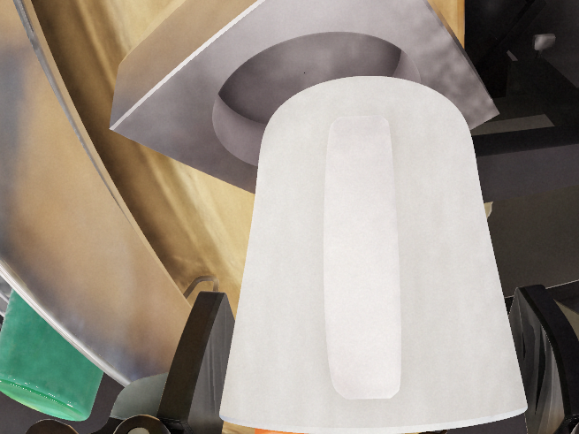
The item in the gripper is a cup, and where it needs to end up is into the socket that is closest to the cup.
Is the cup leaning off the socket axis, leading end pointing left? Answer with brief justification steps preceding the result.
Leading end at (366, 139)
50 mm back along its center line: (370, 297)
If it were straight, that would be at (413, 290)
The difference has a component of 42.4 px left
At about 3.81 px/mm, that's 42.4 / 3.81 = 11.1 mm
Its tail end leans asin(11.1 / 50) = 13° that way, so its leading end points right
So: No
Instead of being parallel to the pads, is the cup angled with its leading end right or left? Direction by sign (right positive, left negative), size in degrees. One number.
-1
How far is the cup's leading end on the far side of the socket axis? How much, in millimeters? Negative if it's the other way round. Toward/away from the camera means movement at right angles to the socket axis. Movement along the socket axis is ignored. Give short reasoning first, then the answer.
Leading end at (366, 139), socket at (319, 113)
Gap along the axis ≈ 9.3 mm
Pushed straight in, it lands at (359, 116)
Its miss has a component of 13.1 px farther from the camera
Scale that way ≈ 1.88 px/mm
Offset = 13.1 / 1.88 = 7.0 mm
So: 7.0
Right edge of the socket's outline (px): (421, 85)
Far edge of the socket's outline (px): (337, 165)
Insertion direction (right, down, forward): [-0.23, -0.79, 0.57]
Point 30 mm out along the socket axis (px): (340, 197)
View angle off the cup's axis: 56°
